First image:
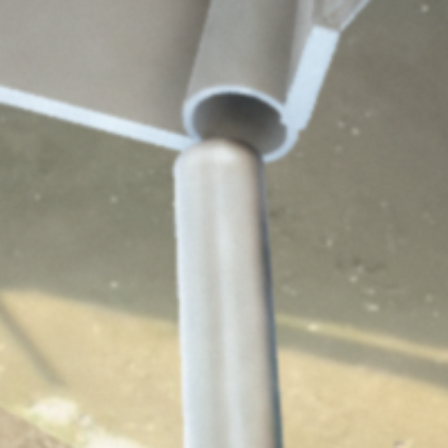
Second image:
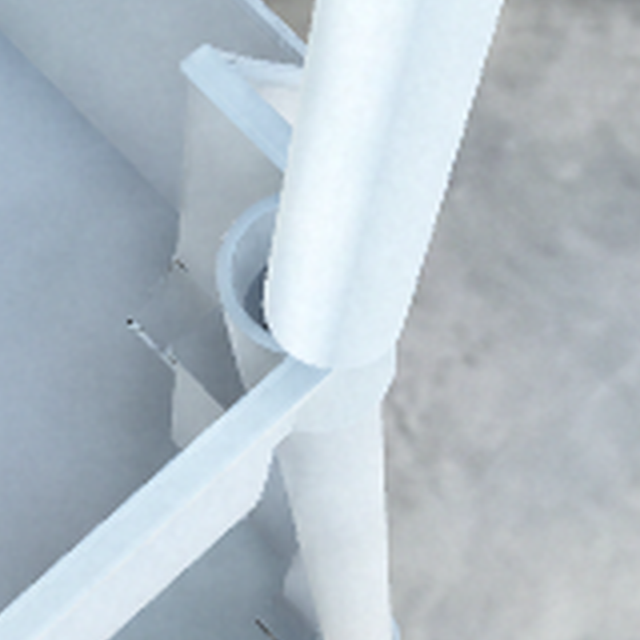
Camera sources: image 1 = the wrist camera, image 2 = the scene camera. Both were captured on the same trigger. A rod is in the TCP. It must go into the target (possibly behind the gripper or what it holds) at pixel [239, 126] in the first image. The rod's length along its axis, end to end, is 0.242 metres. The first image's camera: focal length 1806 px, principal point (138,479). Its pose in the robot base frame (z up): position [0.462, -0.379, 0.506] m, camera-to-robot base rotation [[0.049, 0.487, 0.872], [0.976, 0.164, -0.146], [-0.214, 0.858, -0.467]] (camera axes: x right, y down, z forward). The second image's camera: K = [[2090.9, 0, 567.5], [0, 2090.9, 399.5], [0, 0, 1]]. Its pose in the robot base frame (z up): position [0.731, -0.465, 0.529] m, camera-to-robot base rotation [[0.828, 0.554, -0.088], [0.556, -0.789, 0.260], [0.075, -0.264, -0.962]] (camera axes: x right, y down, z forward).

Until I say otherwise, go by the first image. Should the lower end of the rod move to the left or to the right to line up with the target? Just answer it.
right

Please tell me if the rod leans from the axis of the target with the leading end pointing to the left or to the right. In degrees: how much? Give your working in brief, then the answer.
Leading end at (219,165)
50 mm back along its center line: (233,441)
If it were straight, that would be at (152,434)
The difference has a component of 80.4 px to the right
At about 6.91 px/mm, that's 80.4 / 6.91 = 11.6 mm
Its back end leans asin(11.6 / 50) = 13° that way, so its leading end points to the left
=> 13° left

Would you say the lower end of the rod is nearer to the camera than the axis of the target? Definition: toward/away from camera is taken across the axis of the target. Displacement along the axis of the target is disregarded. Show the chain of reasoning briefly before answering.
The first image: leading end at (219,165), target at (239,126)
The second image: leading end at (334,307), target at (305,270)
Let g be the gap along the axis, d the offset away from the first image's camera, and s the offset to the right in the first image
s ≈ -1.6 mm
In the first image it looks 6.7 mm out along the axis: 0.77 g + 0.63 d = 6.7
In the second image it looks -4.1 mm out along the axis: 0.33 g - 0.75 d + 0.57 s = -4.1
Solving: g = 3.8 mm, d = 5.9 mm
=> no
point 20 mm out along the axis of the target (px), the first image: (214,227)
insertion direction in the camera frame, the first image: [0.21, -0.86, 0.47]
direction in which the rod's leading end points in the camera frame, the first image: [-0.02, -0.88, 0.48]
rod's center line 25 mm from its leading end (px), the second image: (365,176)
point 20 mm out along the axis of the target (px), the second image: (295,201)
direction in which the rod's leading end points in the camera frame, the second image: [-0.21, 0.43, 0.88]
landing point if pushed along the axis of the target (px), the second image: (335,319)
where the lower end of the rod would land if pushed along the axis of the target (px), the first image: (223,147)
